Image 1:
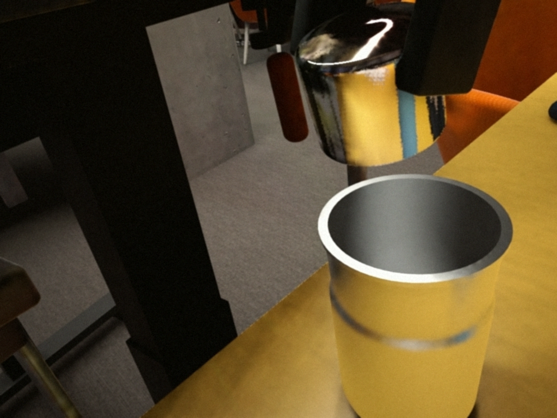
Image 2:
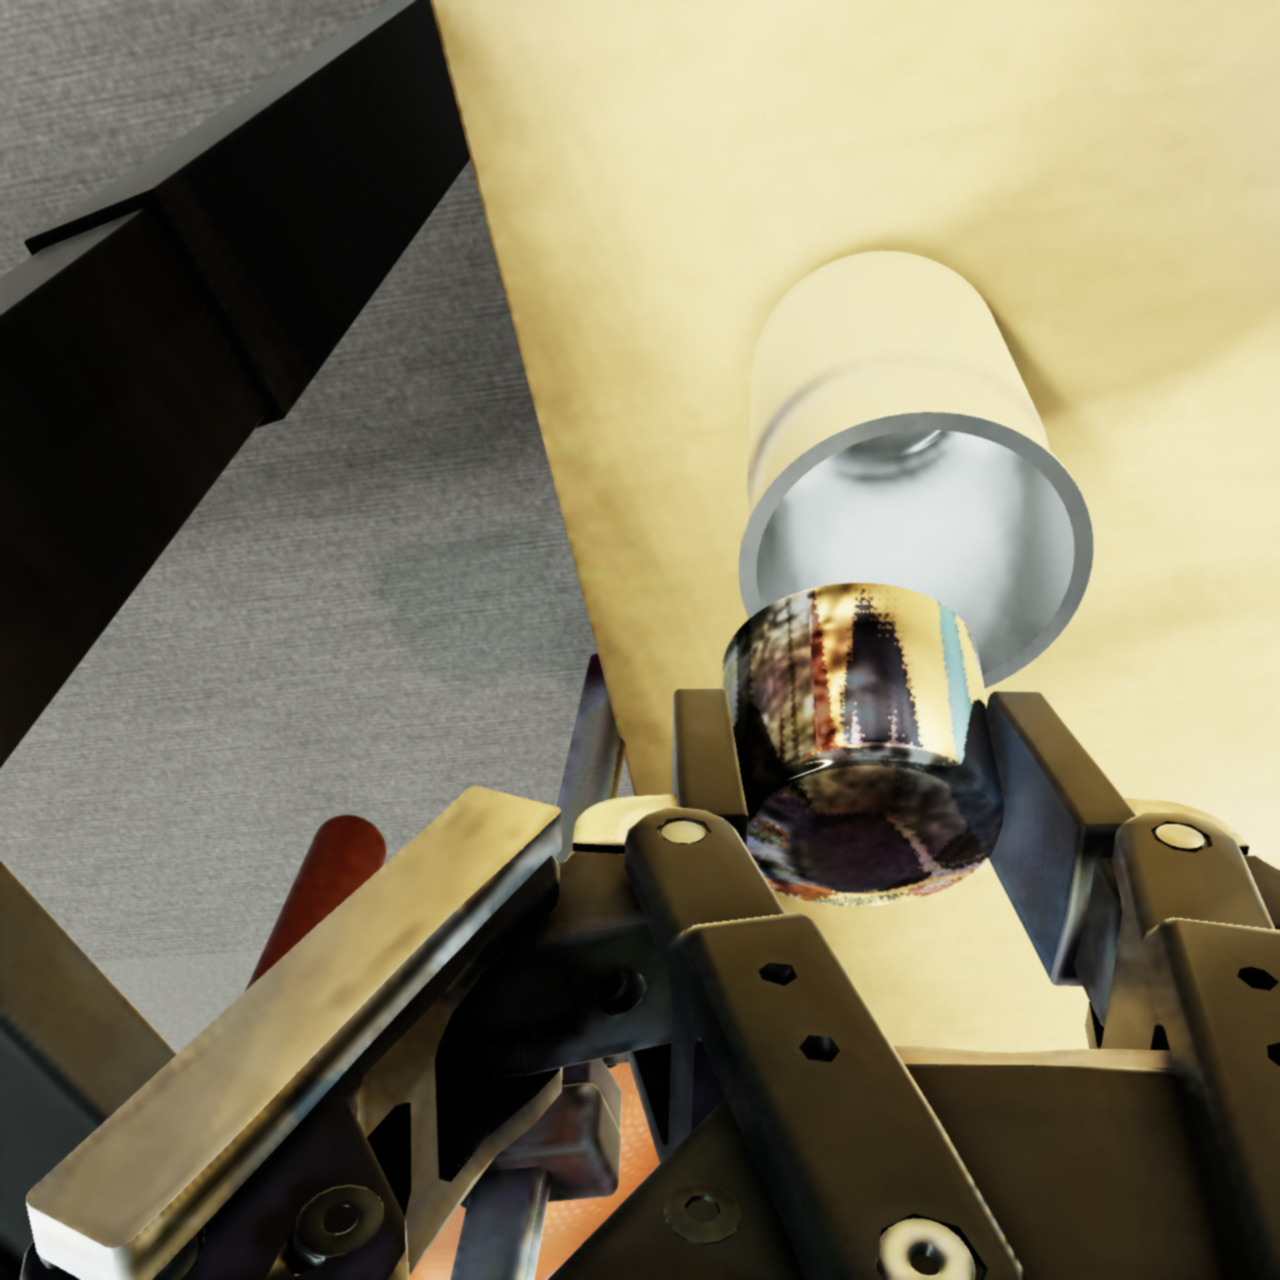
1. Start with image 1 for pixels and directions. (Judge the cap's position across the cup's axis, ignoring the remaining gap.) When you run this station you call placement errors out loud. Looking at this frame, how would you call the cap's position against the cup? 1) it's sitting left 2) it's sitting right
1

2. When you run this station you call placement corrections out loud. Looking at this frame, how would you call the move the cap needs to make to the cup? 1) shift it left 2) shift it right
2

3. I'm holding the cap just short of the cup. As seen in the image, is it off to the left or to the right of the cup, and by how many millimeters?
To the left, 9 mm

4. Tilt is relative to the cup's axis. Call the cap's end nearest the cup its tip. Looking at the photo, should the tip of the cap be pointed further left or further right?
It should be pointed further left.

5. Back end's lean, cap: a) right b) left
b

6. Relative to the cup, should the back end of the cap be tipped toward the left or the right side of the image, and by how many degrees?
Toward the right side, 7 degrees

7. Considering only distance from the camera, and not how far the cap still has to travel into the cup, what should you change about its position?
Move it closer to the camera

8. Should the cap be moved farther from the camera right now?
No

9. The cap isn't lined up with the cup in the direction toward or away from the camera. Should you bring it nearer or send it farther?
Nearer

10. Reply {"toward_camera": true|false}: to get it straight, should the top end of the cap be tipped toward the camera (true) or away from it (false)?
{"toward_camera": false}
